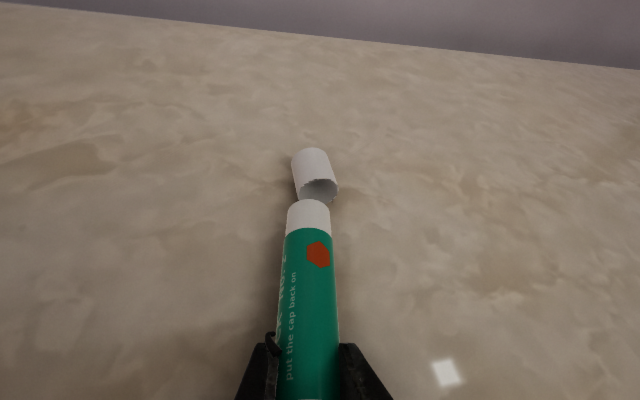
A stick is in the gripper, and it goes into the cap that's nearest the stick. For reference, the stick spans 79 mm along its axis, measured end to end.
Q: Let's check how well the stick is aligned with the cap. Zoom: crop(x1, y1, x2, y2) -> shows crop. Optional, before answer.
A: crop(140, 100, 440, 400)
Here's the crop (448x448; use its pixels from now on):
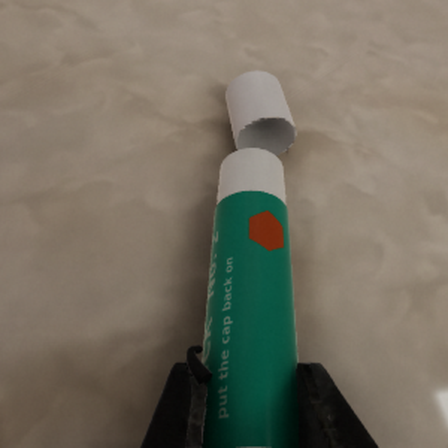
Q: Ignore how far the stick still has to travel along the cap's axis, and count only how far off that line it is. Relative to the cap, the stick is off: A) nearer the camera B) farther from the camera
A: A
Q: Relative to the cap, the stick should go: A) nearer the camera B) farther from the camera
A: B
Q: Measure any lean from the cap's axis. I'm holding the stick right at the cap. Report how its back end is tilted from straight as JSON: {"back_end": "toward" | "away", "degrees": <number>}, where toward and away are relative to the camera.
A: {"back_end": "toward", "degrees": 8}
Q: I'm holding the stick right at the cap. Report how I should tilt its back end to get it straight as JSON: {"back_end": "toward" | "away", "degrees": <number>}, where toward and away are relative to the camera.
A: {"back_end": "away", "degrees": 8}
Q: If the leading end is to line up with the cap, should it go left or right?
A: Right
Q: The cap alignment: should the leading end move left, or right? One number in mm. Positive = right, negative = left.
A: 6
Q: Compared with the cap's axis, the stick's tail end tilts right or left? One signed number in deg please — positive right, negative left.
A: -10
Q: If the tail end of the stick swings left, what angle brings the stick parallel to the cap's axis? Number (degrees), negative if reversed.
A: -10
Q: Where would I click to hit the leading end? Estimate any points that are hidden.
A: [251, 169]
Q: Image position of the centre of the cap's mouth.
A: [266, 139]
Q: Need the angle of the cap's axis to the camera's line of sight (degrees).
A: 49
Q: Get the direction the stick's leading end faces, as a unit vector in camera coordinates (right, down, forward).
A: [-0.02, -0.69, 0.72]
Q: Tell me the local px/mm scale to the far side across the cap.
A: 2.1
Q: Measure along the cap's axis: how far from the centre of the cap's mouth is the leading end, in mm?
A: 13 mm
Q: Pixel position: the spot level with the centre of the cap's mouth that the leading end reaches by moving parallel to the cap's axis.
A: [244, 136]
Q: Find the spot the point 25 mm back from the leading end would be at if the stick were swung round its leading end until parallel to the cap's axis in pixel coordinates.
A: [270, 247]
